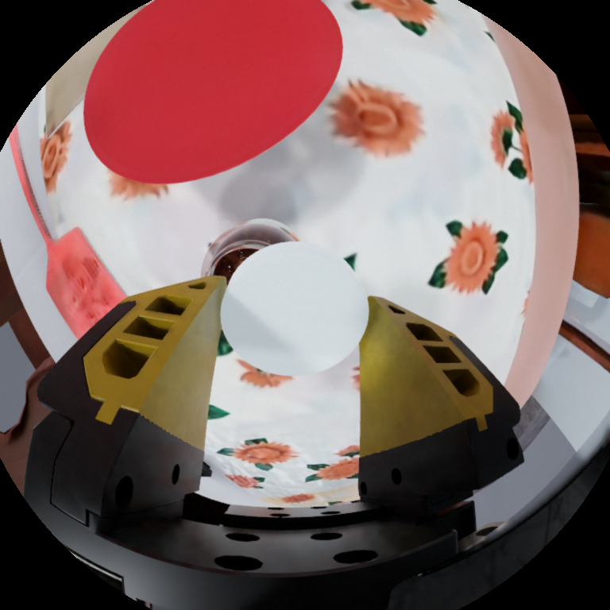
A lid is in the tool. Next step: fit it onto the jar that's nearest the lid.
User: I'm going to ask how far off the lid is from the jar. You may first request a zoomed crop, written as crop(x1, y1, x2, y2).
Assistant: crop(110, 100, 460, 450)
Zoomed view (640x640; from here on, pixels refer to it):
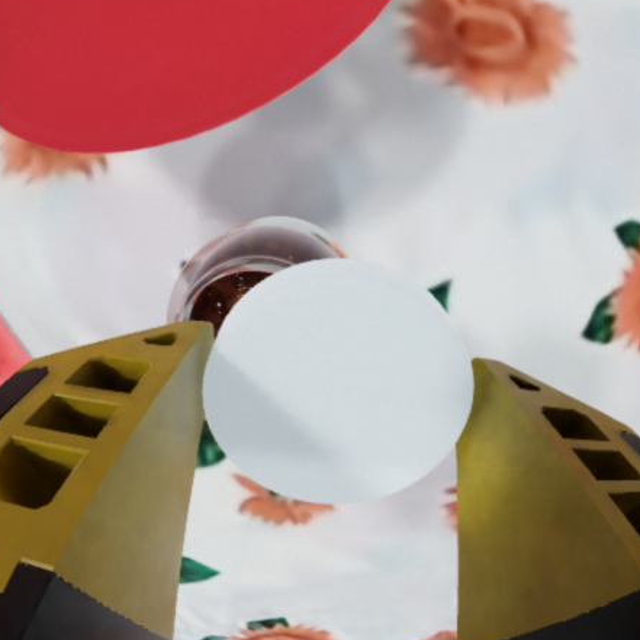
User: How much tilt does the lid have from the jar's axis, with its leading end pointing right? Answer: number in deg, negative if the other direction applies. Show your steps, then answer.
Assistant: Leading end at [337, 382]
10 mm back along its center line: [339, 409]
If it were straight, that would be at [339, 405]
The difference has a component of 1.3 px right
At about 4.92 px/mm, that's 1.3 / 4.92 = 0.3 mm
Its tail end leans asin(0.3 / 10) = 2° that way, so its leading end points left
So: -2
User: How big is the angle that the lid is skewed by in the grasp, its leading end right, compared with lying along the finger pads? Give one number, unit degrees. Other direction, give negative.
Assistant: 0
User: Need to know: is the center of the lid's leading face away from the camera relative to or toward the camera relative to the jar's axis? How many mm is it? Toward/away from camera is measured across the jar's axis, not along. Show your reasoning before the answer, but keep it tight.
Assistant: Leading end at [337, 382], jar at [255, 353]
Gap along the axis ≈ 25.3 mm
Pushed straight on, it lands at [335, 341]
Its miss has a component of 25.8 px toward the camera
Scale that way ≈ 3.34 px/mm
Offset = 25.8 / 3.34 = 7.7 mm
So: toward, 7.7 mm
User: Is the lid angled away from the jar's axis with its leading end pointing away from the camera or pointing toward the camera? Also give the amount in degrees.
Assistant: toward, 5 degrees
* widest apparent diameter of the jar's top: 179 px
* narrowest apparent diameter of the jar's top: 165 px
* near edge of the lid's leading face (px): [366, 260]
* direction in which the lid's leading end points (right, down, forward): [-0.08, -0.52, 0.85]
